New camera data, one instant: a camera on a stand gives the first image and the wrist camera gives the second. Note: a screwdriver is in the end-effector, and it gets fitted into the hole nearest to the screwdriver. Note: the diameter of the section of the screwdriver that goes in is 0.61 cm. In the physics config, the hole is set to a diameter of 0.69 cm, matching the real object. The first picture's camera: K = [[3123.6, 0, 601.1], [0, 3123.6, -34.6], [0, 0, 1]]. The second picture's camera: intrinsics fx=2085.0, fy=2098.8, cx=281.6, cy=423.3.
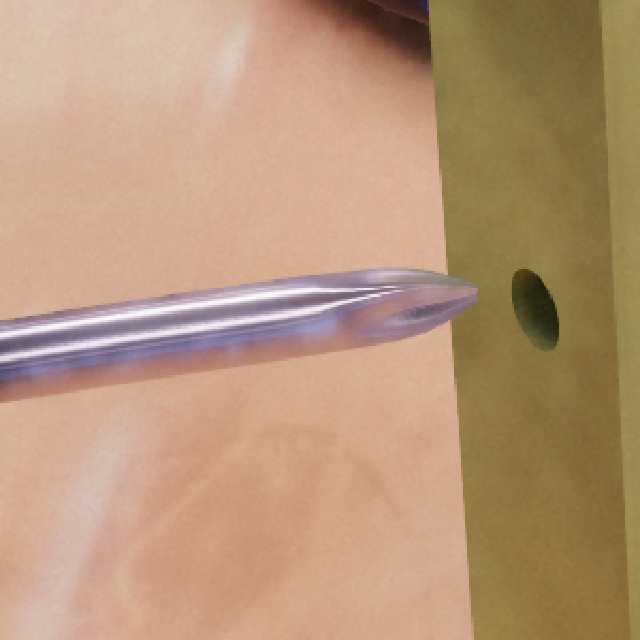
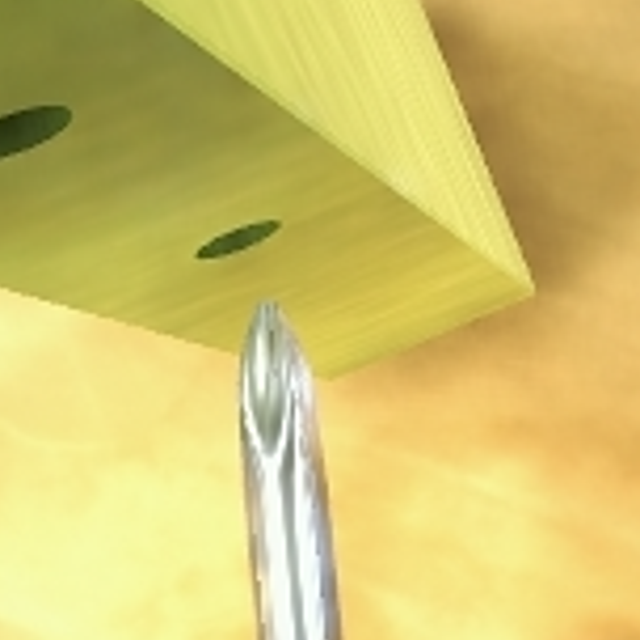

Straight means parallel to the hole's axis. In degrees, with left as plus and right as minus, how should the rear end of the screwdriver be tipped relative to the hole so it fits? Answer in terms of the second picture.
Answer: -15.2°
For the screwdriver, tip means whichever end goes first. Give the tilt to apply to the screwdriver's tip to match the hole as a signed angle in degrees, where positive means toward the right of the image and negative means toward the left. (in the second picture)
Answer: -15.2°
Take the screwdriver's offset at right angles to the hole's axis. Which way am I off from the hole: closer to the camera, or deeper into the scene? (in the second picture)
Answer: Closer to the camera.
